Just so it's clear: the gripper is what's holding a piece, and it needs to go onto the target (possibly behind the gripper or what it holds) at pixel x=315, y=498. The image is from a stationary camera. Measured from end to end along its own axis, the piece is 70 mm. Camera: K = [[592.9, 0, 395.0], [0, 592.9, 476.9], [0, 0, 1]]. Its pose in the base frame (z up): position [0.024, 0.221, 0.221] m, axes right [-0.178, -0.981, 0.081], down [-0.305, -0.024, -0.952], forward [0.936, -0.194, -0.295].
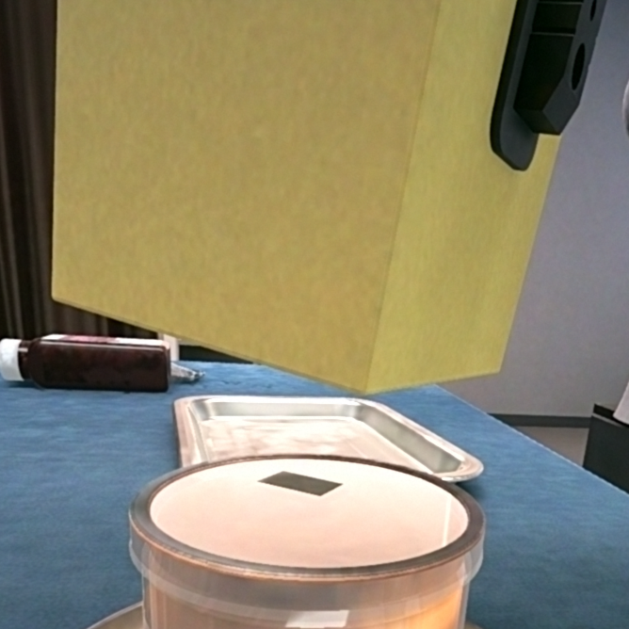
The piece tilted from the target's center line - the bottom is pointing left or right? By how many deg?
6.8° left
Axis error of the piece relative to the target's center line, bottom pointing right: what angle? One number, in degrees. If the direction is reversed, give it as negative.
-6.8
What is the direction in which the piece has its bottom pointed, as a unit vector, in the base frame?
[0.05, 0.12, -0.99]
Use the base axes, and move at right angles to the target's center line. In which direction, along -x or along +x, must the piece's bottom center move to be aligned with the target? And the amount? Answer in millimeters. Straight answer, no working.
3 mm +x
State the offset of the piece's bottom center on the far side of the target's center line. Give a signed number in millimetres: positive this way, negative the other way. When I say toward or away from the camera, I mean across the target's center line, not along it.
-3
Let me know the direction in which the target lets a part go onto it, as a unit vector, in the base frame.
[0.00, 0.00, -1.00]
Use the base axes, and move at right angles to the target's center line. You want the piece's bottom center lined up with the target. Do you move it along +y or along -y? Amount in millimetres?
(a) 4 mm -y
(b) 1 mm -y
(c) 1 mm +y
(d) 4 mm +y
a
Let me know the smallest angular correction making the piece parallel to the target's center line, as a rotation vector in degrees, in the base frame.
[-7, 3, 0]
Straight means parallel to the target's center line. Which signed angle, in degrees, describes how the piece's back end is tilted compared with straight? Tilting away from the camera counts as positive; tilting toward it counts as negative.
-2.5°
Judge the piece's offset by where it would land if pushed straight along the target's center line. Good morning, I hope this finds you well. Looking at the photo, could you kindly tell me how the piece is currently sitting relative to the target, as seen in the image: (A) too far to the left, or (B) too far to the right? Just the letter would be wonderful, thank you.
A
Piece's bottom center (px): (306, 342)
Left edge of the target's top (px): (135, 492)
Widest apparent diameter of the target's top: 358 px
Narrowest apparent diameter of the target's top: 124 px
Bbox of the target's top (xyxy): [127, 452, 486, 577]
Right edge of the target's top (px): (480, 504)
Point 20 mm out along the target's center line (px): (318, 417)
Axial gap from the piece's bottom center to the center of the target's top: 37 mm
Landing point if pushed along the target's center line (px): (300, 502)
